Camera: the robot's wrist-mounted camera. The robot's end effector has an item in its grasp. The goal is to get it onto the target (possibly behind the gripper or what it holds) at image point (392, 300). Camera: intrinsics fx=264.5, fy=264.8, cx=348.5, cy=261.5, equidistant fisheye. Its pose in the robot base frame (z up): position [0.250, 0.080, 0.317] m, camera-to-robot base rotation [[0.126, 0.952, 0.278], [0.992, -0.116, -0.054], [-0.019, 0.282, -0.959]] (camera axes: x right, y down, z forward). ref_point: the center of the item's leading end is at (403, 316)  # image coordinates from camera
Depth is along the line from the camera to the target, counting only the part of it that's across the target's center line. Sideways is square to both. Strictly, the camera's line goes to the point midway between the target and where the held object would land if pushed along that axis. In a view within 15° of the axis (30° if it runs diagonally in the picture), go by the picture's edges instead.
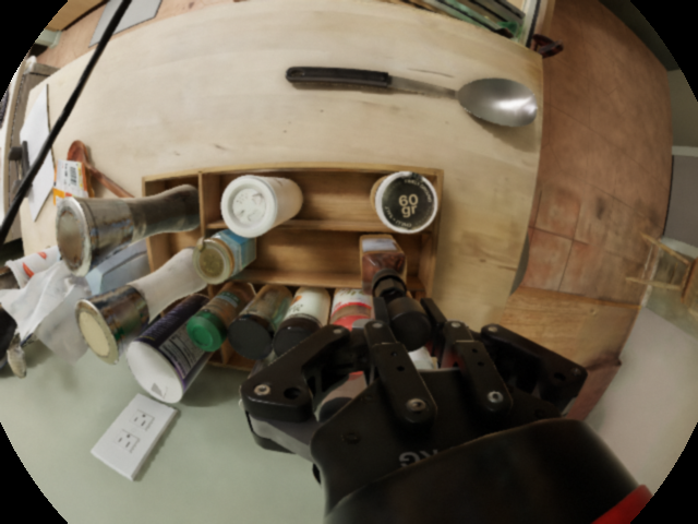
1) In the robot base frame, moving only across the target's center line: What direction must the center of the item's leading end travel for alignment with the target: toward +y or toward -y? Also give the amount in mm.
4.0 mm -y

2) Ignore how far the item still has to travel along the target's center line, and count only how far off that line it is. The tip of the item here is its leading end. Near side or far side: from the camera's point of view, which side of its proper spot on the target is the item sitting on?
Far side

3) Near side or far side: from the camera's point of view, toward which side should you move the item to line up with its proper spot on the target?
Near side

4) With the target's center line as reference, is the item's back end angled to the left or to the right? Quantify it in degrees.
0.4° right

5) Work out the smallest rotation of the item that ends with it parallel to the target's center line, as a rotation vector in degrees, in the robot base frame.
[0, 1, 0]

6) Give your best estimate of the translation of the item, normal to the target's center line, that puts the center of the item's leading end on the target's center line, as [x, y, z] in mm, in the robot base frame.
[-1.0, -4.0, 0.0]
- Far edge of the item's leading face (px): (408, 333)
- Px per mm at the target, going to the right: 1.5
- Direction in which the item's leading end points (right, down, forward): [0.02, -0.27, 0.96]
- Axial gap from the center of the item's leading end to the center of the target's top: 21.4 mm
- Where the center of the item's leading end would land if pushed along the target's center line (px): (397, 301)
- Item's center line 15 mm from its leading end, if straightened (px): (407, 328)
